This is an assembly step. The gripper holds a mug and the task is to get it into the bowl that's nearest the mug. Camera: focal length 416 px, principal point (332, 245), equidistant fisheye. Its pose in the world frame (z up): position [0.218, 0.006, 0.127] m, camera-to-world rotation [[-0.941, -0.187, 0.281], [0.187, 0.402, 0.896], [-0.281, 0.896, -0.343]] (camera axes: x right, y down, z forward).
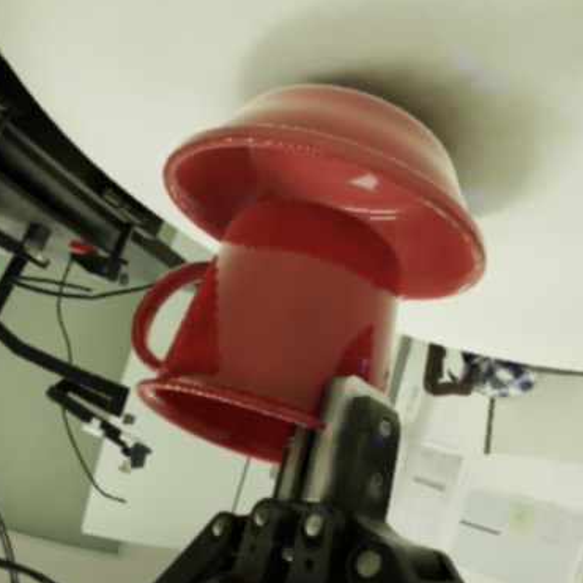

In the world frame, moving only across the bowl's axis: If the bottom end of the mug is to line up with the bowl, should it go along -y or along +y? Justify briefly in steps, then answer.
Move right ≈ -1.2 mm, along [-0.94, 0.33, 0.00]
Move to the far side ≈ 16.4 mm, along [0.33, 0.94, 0.00]
y: -1.2 × 0.33 + 16.4 × 0.94 = 15.0 mm
Final answer: +y
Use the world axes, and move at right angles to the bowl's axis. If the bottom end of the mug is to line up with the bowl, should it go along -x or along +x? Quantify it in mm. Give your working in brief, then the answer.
Move right ≈ -1.2 mm, along [-0.94, 0.33, 0.00]
Move to the far side ≈ 16.4 mm, along [0.33, 0.94, 0.00]
x: -1.2 × -0.94 + 16.4 × 0.33 = 6.5 mm
Final answer: +x, 6.5 mm
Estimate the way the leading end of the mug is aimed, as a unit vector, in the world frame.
[0.12, 0.31, -0.94]
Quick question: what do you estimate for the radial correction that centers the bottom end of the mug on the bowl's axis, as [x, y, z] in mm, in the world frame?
[6.6, 15.1, 0.0]
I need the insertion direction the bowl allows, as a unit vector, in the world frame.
[0.00, 0.00, -1.00]
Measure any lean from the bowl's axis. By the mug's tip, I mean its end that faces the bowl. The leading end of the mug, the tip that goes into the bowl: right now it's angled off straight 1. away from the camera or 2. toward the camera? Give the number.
1
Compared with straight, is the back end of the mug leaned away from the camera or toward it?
Toward the camera
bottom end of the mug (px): (312, 262)
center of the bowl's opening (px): (316, 242)
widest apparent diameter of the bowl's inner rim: 319 px
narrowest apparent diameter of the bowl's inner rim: 120 px
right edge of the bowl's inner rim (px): (460, 289)
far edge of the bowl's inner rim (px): (304, 280)
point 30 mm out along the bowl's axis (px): (298, 299)
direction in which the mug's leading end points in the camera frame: [0.21, -0.75, 0.63]
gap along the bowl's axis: 15.4 mm
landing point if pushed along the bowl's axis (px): (322, 232)
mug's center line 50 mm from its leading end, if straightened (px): (277, 371)
